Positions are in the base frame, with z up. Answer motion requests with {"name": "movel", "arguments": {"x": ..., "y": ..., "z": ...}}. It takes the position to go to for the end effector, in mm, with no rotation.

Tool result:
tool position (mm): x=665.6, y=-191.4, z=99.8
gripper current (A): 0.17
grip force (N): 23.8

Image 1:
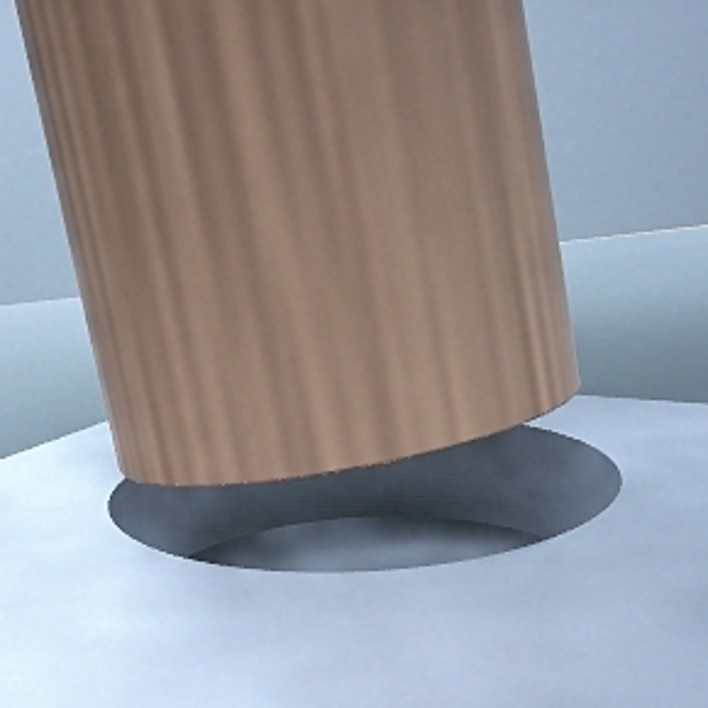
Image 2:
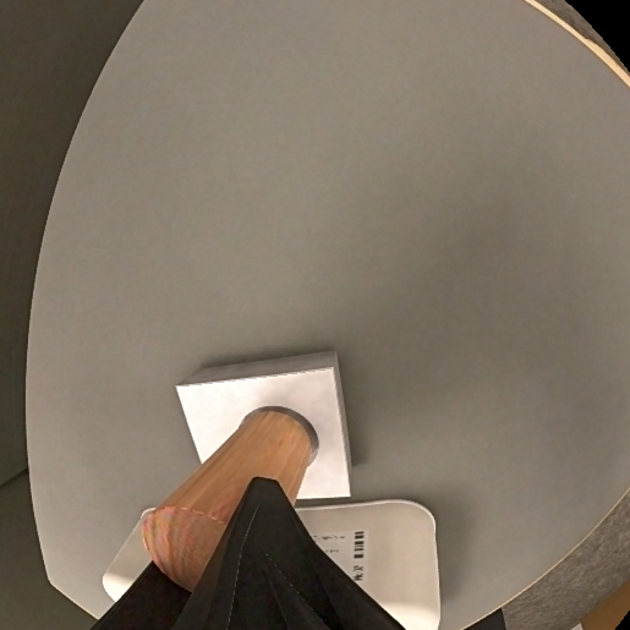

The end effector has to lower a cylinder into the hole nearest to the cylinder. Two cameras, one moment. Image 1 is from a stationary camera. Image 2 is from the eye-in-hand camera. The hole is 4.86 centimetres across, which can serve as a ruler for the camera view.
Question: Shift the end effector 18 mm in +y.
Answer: {"name": "movel", "arguments": {"x": 665.6, "y": -173.4, "z": 99.8}}
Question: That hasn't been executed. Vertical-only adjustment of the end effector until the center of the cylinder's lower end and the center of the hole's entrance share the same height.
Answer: {"name": "movel", "arguments": {"x": 665.6, "y": -191.4, "z": 94.1}}
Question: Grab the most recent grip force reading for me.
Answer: 23.8 N
